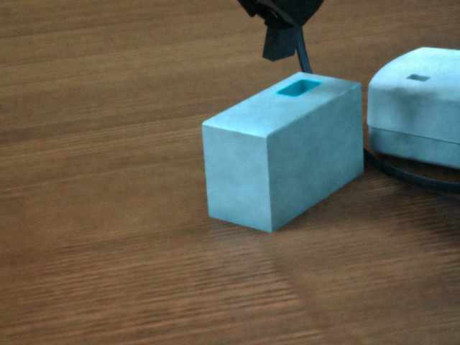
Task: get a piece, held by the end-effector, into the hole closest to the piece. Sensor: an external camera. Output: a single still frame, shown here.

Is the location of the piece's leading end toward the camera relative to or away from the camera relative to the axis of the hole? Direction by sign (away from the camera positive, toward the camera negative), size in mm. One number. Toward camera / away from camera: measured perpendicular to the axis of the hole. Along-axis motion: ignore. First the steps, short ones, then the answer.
Lower end at (278, 56), hole at (298, 87)
Gap along the axis ≈ 11.5 mm
Pushed straight in, it lands at (280, 90)
Its miss has a component of 1.4 px toward the camera
Scale that way ≈ 1.04 px/mm
Offset = 1.4 / 1.04 = 1.3 mm
Answer: -1.3

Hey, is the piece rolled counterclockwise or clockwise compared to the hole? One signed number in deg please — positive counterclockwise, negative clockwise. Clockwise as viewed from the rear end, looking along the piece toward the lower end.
-2

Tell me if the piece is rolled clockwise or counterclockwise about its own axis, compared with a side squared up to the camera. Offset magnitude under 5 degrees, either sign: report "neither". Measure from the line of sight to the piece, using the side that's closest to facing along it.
Clockwise

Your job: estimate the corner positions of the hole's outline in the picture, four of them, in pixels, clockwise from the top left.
(275, 93), (301, 79), (322, 82), (296, 97)

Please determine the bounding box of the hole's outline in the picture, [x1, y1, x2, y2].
[275, 79, 322, 97]

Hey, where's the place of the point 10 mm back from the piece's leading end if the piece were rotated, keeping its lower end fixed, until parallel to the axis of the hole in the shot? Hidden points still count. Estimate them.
(276, 25)

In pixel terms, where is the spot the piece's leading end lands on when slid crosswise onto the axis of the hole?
(297, 53)
